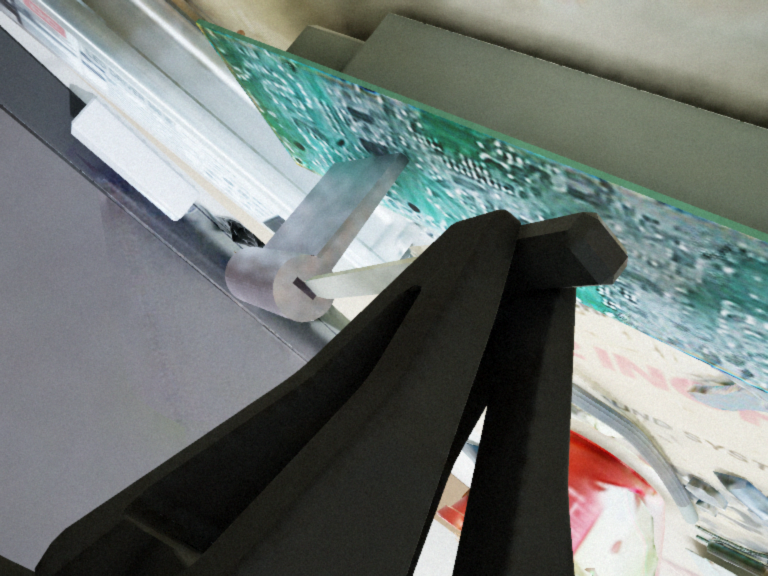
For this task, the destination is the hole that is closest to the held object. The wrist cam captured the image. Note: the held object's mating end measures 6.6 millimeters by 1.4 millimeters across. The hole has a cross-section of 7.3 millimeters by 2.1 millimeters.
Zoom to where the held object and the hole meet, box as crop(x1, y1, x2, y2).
crop(260, 260, 360, 360)
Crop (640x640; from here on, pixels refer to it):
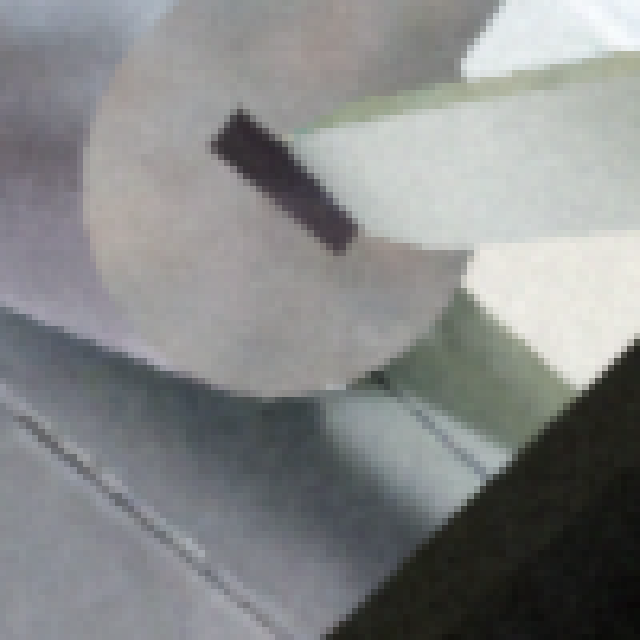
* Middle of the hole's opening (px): (289, 182)
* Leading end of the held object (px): (327, 186)
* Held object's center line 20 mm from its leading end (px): (502, 161)
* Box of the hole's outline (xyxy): [207, 106, 370, 257]
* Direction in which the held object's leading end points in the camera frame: [-0.40, 0.05, 0.91]
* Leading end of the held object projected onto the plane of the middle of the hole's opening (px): (300, 179)
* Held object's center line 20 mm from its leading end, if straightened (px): (518, 235)
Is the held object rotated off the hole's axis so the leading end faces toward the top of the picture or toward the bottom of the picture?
Down
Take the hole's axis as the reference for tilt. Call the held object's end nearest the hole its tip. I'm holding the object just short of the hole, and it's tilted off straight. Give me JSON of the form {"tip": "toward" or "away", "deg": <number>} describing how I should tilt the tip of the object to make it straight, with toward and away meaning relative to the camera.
{"tip": "toward", "deg": 4}
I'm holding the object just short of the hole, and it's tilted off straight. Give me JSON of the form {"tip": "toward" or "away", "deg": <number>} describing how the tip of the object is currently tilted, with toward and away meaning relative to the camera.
{"tip": "away", "deg": 4}
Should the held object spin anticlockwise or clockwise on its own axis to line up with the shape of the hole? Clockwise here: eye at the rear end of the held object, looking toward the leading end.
Anticlockwise
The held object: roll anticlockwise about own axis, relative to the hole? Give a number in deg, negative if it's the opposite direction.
-7
